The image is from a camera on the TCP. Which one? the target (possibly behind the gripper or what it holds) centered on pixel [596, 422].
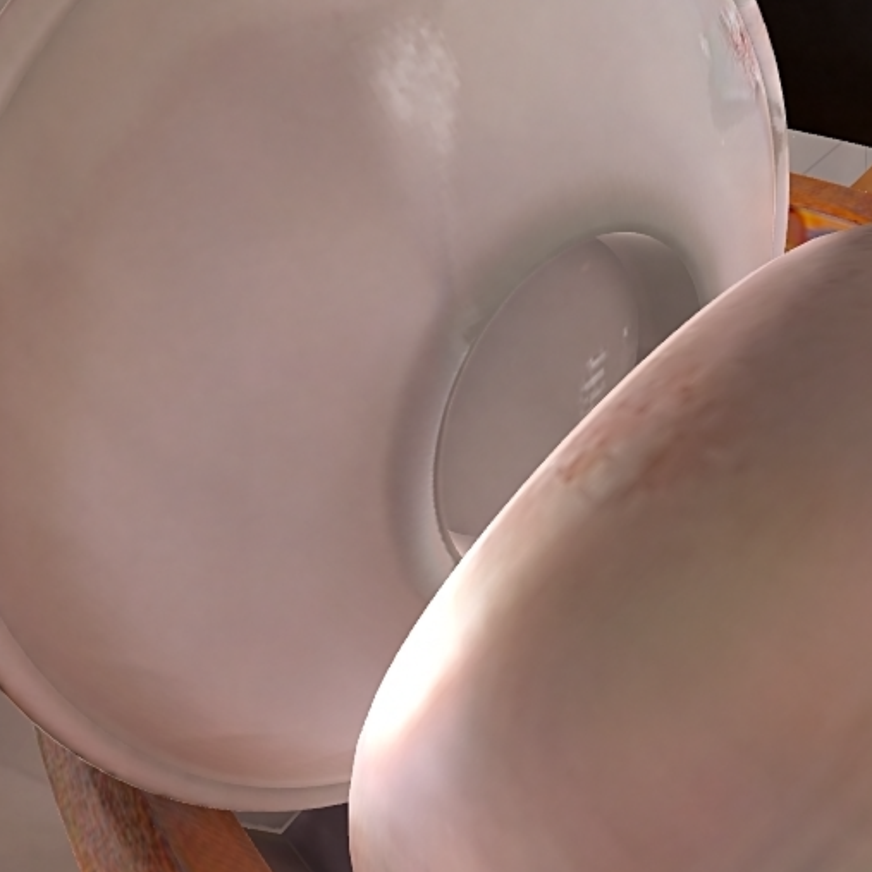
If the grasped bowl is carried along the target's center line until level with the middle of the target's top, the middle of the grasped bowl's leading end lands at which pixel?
(504, 450)

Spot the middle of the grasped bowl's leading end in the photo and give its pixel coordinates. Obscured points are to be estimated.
(612, 516)

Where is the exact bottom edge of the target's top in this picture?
(493, 615)

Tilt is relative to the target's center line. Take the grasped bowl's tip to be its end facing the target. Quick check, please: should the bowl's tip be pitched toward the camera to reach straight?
No

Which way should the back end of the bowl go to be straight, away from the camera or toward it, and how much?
Toward the camera, 20 degrees.

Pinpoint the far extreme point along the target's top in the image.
(678, 475)

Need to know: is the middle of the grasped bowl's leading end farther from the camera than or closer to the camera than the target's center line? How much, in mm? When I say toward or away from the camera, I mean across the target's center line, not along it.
Closer, 32.3 mm

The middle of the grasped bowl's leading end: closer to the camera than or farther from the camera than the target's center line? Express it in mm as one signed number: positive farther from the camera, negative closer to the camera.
-32.3

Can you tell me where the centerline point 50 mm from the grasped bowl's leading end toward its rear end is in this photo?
(771, 657)

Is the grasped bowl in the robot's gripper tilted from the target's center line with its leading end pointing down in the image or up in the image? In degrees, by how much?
Up, 13°
